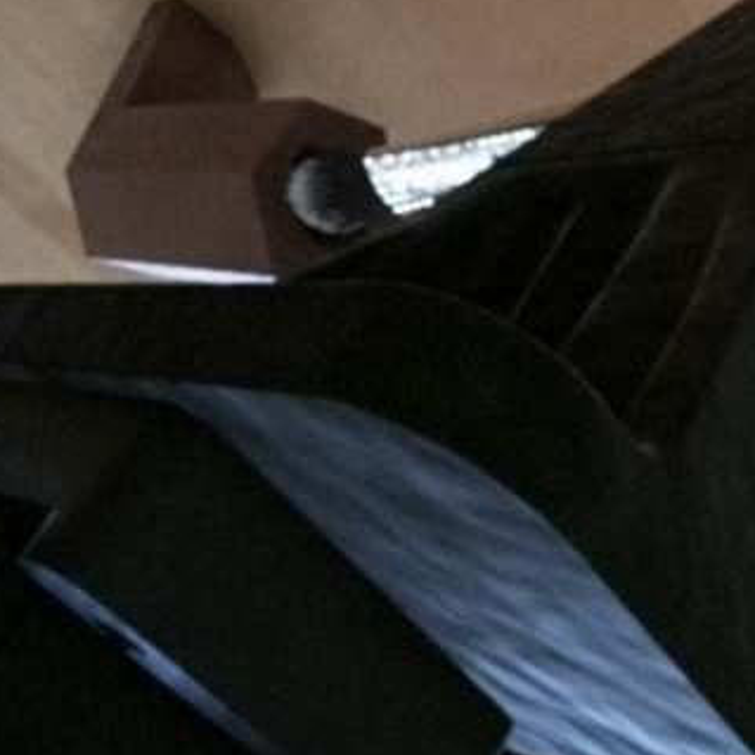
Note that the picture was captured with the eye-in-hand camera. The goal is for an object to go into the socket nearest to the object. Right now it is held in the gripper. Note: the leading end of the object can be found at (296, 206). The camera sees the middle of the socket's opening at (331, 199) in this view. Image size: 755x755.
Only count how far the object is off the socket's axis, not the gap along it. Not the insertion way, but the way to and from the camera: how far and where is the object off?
8.7 mm too close to the camera
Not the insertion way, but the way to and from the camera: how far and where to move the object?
8.7 mm farther from the camera
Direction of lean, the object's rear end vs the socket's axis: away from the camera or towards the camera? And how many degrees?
5 degrees away
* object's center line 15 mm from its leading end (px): (387, 182)
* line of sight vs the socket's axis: 40 degrees
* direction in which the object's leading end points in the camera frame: [-0.78, 0.20, 0.60]
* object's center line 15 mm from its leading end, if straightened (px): (380, 209)
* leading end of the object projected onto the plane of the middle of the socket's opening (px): (277, 205)
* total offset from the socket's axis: 8.8 mm
